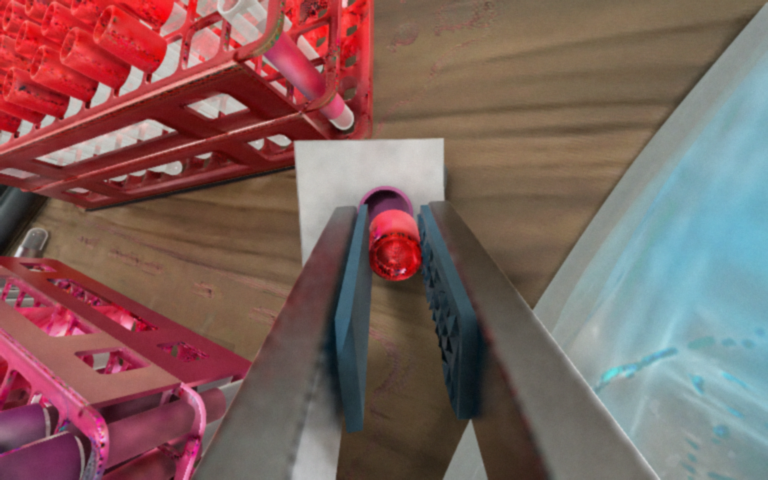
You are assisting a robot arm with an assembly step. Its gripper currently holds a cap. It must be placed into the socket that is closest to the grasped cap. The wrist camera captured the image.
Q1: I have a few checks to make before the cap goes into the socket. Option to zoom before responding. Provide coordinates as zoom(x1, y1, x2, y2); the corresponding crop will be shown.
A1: zoom(340, 170, 460, 290)
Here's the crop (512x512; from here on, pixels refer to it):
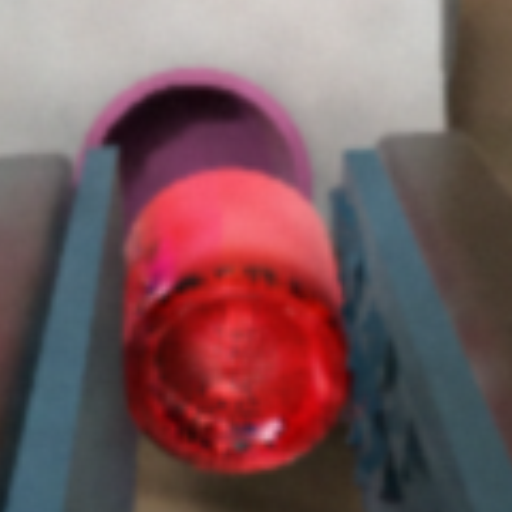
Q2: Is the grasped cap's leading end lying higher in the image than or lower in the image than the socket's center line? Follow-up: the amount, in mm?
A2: lower, 4.1 mm
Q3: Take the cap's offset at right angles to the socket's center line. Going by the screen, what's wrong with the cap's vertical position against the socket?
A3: It's low
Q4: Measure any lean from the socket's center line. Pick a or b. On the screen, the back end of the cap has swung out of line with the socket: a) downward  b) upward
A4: a
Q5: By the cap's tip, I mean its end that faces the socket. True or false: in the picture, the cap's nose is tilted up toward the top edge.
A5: True
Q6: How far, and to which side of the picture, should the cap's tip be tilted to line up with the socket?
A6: 7° to the left
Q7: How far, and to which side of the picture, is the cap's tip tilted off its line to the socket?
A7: 7° to the right
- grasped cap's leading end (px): (228, 265)
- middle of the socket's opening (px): (194, 189)
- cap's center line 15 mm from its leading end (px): (235, 368)
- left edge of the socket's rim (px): (89, 190)
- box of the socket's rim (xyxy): [90, 84, 296, 291]
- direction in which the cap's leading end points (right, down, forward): [-0.01, -0.43, 0.90]
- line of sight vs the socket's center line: 9 degrees
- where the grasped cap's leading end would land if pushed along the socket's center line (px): (200, 241)
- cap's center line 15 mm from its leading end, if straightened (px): (267, 300)
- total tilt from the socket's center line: 18 degrees
